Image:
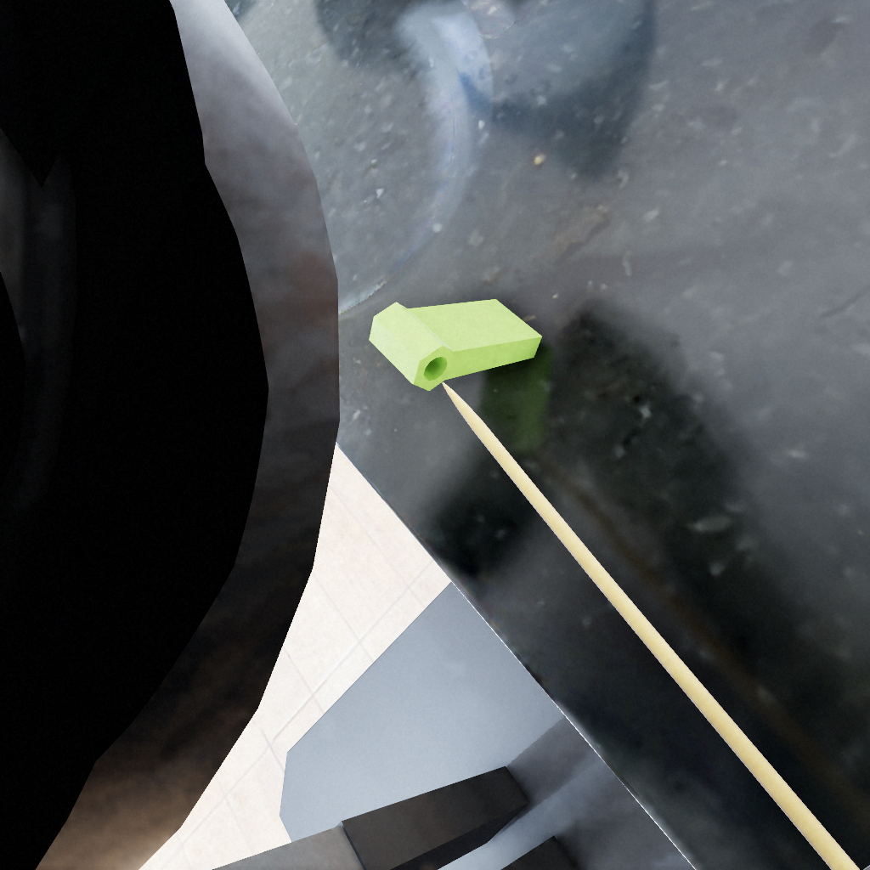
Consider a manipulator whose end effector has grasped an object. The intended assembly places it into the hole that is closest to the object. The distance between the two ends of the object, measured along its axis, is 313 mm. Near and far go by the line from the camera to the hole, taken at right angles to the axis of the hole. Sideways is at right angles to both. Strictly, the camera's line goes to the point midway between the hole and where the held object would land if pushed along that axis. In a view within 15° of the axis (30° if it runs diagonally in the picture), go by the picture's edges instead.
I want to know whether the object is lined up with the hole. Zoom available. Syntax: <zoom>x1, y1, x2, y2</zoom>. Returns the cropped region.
<zoom>380, 340, 480, 440</zoom>
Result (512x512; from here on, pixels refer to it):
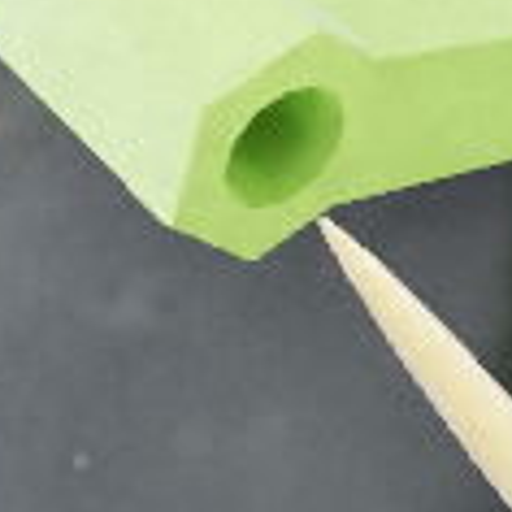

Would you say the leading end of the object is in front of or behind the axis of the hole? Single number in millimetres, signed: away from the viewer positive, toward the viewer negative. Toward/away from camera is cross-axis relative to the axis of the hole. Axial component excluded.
-0.4

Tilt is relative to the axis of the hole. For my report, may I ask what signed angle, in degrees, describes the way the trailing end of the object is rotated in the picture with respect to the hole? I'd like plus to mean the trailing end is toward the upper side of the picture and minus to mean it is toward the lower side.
-4°

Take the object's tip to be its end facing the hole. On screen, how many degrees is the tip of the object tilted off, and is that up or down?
4°, up
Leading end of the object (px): x=322, y=221
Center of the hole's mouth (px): x=285, y=148
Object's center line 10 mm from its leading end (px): x=402, y=316
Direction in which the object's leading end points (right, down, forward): [-0.49, -0.64, 0.58]
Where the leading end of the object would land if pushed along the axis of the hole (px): x=264, y=164
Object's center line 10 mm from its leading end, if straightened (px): x=415, y=311
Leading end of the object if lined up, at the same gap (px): x=343, y=204
